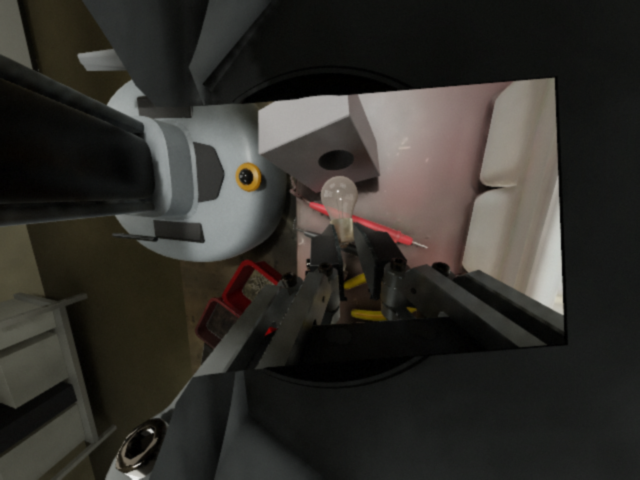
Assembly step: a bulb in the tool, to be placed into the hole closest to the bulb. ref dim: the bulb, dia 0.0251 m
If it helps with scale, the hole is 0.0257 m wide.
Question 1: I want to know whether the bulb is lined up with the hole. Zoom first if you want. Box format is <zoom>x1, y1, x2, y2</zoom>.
<zoom>230, 80, 410, 260</zoom>
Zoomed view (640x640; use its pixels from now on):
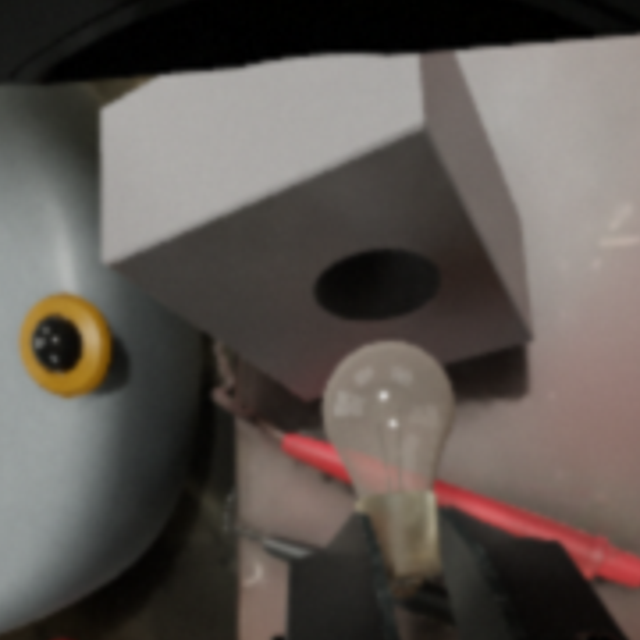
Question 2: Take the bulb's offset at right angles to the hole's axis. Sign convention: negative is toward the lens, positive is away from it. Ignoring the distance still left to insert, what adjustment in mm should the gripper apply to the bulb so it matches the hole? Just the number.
5
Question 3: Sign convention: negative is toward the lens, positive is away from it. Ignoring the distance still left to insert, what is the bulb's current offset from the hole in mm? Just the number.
-5
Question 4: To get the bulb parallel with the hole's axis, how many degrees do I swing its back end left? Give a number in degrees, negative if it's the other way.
+1
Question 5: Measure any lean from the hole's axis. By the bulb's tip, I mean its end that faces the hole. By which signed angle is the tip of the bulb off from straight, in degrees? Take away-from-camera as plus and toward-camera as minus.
-8°
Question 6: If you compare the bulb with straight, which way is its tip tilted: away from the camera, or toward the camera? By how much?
Toward the camera, 8 degrees
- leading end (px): (382, 345)
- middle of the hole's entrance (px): (377, 288)
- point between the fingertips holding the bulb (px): (397, 520)
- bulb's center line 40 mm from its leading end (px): (401, 552)
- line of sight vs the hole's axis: 59°
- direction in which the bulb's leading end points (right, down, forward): [-0.09, -1.00, 0.03]
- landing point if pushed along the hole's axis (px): (376, 274)
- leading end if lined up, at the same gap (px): (382, 357)
